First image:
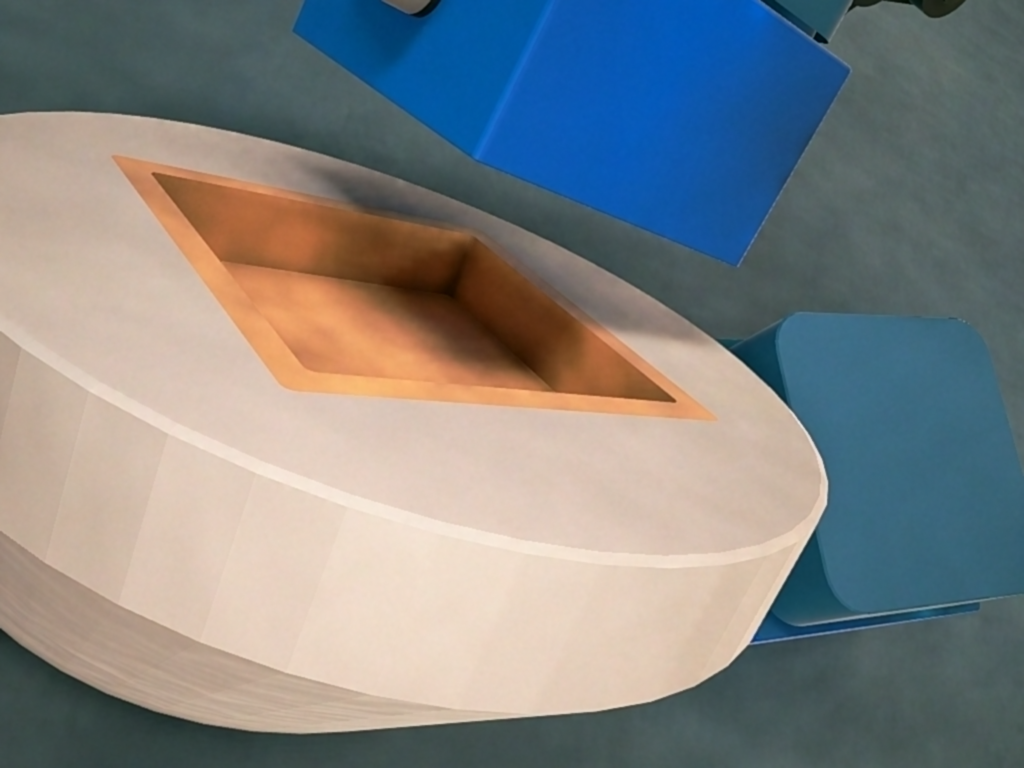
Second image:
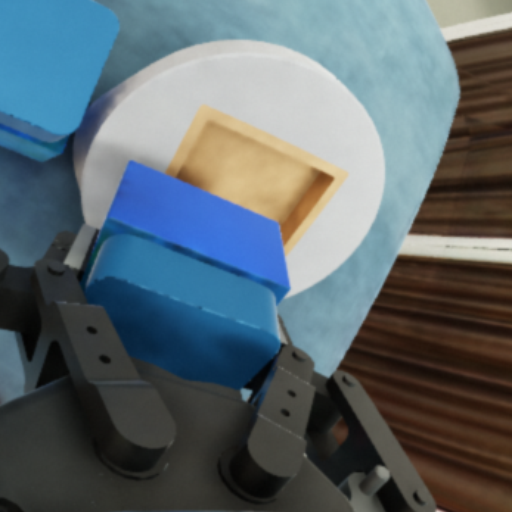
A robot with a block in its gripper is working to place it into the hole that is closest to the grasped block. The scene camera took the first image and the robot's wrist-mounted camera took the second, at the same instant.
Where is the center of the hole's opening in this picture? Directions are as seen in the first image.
(411, 285)
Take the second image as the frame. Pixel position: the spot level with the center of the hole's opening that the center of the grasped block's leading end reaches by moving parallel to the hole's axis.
(173, 220)
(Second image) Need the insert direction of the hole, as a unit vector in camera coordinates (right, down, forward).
[-0.04, -0.61, 0.79]
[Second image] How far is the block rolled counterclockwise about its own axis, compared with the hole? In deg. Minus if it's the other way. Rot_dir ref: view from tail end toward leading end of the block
1
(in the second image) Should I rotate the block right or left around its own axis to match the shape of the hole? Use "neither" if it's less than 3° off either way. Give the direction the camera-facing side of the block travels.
neither
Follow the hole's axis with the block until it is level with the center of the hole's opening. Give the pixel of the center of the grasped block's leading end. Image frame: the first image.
(472, 258)
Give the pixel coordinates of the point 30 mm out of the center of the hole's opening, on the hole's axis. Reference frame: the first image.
(480, 98)
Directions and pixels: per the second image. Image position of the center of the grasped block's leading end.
(174, 251)
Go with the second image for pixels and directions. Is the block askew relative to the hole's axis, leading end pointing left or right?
Right
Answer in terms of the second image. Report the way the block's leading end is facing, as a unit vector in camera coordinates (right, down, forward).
[0.06, -0.57, 0.82]
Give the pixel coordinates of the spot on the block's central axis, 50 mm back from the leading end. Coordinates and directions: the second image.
(161, 346)
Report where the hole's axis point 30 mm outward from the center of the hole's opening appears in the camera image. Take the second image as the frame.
(249, 252)
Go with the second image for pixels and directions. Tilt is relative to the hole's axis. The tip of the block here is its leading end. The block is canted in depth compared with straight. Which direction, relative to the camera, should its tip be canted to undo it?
Toward the camera
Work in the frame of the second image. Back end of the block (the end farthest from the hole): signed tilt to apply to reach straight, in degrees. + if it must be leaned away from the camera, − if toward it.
4°
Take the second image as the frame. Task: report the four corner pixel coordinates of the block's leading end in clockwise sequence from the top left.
(129, 158), (280, 223), (209, 321), (82, 274)
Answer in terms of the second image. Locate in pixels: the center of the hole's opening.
(238, 207)
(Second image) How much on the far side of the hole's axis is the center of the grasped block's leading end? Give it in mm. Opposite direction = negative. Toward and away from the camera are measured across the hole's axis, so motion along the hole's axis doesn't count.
3
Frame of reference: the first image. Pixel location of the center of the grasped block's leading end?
(514, 149)
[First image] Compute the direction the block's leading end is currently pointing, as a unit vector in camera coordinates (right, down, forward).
[-0.45, 0.85, 0.28]
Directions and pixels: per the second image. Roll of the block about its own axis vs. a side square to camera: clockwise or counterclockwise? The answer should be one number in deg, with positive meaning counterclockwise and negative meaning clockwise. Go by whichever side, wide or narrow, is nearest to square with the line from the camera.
-17
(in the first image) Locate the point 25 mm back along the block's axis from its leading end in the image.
(583, 12)
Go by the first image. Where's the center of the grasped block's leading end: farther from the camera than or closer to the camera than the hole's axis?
Farther
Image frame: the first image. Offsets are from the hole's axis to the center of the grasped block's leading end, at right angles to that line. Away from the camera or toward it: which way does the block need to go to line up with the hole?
toward
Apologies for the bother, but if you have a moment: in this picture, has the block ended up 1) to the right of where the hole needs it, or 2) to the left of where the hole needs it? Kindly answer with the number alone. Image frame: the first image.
1
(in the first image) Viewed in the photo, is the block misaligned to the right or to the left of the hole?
Right
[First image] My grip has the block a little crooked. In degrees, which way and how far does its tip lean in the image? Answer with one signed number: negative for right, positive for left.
5°
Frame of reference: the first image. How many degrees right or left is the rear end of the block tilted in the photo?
5° right.
